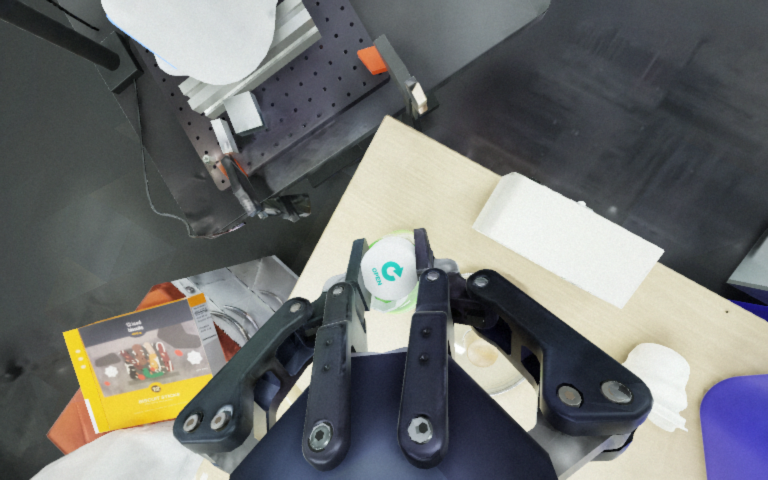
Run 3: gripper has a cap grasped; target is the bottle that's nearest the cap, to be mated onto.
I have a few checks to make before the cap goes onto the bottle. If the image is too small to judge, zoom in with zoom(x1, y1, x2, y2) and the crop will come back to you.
zoom(300, 150, 480, 330)
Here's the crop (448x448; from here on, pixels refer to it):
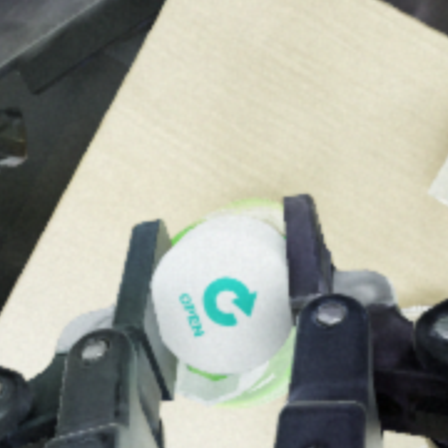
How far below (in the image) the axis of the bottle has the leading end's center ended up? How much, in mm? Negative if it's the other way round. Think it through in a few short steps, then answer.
Leading end at (233, 280), bottle at (207, 361)
Gap along the axis ≈ 22.2 mm
Pushed straight on, it lands at (242, 266)
Its miss has a component of 96.1 px toward the top of the picture
Scale that way ≈ 3.8 px/mm
Offset = 96.1 / 3.8 = 25.3 mm
Answer: -25.3
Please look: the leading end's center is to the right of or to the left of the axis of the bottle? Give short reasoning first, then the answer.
Leading end at (233, 280), bottle at (207, 361)
Gap along the axis ≈ 22.2 mm
Pushed straight on, it lands at (242, 266)
Its miss has a component of 34.6 px to the right
Scale that way ≈ 3.84 px/mm
Offset = 34.6 / 3.84 = 9.0 mm
Answer: Right
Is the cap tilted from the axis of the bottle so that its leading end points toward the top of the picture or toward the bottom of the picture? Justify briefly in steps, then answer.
Leading end at (233, 280)
20 mm back along its center line: (222, 302)
If it were straight, that would be at (224, 297)
The difference has a component of 5.3 px toward the bottom of the picture
At about 5.03 px/mm, that's 5.3 / 5.03 = 1.1 mm
Its back end leans asin(1.1 / 20) = 3° that way, so its leading end points toward the top of the picture
Answer: Up
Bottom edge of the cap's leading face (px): (234, 344)
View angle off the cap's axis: 14°
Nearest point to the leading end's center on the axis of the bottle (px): (194, 388)
